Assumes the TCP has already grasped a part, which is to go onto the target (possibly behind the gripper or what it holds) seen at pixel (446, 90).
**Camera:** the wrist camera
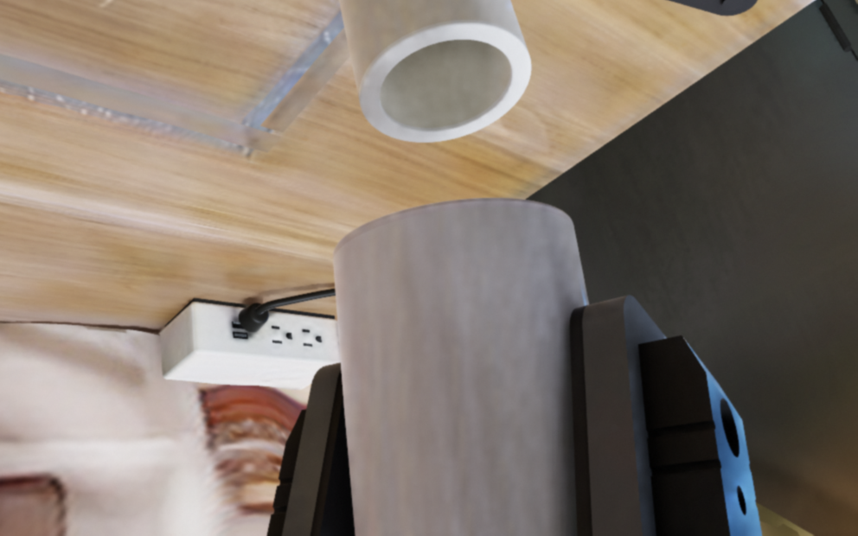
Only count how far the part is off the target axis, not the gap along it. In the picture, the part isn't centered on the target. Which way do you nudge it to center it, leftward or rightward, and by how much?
Rightward, 4.8 mm

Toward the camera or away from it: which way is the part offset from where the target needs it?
Away

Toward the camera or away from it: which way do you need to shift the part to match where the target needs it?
Toward

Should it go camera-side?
Yes.

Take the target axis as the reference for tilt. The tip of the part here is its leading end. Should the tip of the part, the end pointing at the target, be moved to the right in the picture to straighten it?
No

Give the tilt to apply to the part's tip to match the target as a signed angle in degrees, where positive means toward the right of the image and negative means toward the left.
-6°

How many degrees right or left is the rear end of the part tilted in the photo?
6° left.

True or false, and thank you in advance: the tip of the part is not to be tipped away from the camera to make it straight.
False

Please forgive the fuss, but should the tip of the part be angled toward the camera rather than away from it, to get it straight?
No
